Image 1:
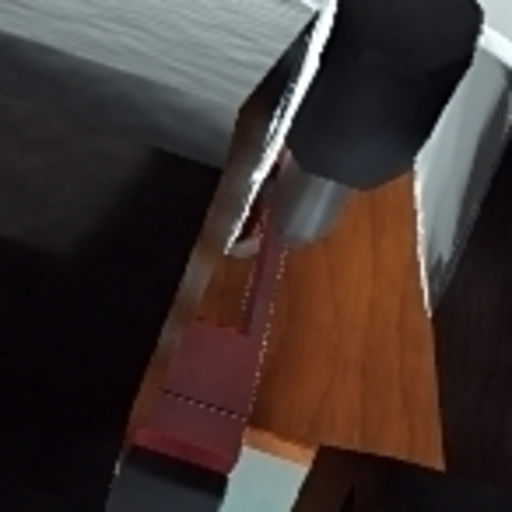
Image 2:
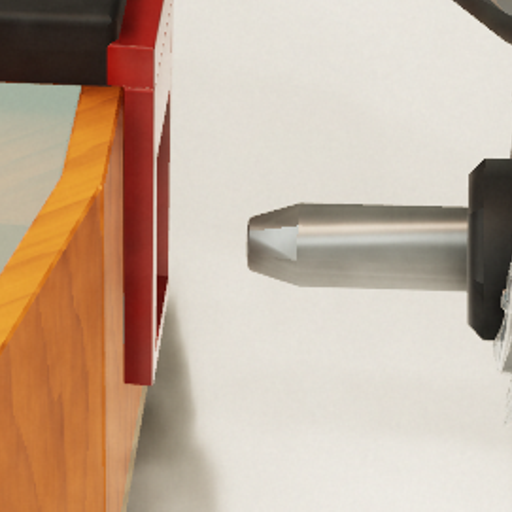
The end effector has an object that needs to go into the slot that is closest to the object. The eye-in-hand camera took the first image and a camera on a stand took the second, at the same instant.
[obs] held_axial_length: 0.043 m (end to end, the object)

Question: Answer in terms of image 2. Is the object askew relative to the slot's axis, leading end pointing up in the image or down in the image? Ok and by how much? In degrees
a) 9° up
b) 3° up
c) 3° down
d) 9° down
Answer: c

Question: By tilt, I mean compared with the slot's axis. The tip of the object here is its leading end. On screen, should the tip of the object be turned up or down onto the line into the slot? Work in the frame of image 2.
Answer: up

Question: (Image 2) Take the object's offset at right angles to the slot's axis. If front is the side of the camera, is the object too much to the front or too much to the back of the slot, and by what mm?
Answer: Too much to the front, 7.3 mm.

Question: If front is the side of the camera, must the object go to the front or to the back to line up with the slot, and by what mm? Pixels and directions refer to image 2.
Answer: To the back, 7.3 mm.

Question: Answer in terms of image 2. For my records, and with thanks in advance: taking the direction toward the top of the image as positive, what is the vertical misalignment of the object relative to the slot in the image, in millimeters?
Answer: -1.7 mm

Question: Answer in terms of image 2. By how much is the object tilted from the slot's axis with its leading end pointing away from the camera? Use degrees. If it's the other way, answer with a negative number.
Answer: +3

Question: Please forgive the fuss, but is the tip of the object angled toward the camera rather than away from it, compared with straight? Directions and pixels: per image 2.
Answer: No
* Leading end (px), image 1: [291, 229]
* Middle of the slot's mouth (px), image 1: [225, 233]
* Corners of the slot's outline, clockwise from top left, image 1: [207, 146], [281, 171], [244, 330], [161, 302]
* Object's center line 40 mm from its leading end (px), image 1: [398, 18]
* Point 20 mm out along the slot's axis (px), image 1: [270, 131]
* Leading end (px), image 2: [248, 244]
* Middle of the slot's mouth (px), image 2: [161, 219]
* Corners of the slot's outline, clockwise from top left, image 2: [168, 91], [165, 275], [154, 344], [157, 158]
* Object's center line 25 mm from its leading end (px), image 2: [510, 251]
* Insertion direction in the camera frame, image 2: [-0.99, -0.07, 0.13]
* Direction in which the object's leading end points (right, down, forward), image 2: [-0.99, -0.01, 0.17]
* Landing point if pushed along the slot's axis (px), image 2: [154, 236]
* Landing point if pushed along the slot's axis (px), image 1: [269, 273]
